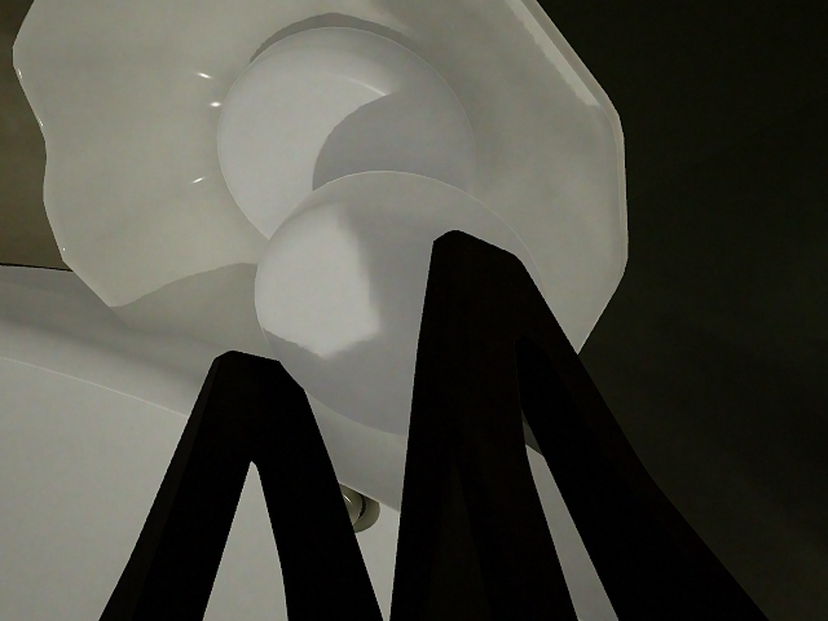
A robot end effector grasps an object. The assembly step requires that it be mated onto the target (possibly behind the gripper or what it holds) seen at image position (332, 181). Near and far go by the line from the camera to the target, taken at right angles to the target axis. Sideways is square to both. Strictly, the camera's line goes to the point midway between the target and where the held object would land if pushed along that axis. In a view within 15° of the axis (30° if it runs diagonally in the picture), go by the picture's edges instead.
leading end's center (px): [411, 287]
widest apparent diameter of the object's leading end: 274 px
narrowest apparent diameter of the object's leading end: 208 px
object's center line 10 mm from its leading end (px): [392, 326]
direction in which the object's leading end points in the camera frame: [0.29, -0.60, 0.74]
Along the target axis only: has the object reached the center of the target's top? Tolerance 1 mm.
no
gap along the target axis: 13.5 mm
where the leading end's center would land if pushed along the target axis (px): [434, 238]
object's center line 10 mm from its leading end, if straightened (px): [393, 328]
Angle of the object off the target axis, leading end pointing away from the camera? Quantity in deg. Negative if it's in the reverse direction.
+1
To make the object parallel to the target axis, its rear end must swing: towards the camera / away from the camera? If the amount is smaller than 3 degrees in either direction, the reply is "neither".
neither
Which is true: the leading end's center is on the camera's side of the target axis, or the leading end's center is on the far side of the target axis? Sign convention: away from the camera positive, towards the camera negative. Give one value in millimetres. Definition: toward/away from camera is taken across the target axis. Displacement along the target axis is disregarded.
0.0
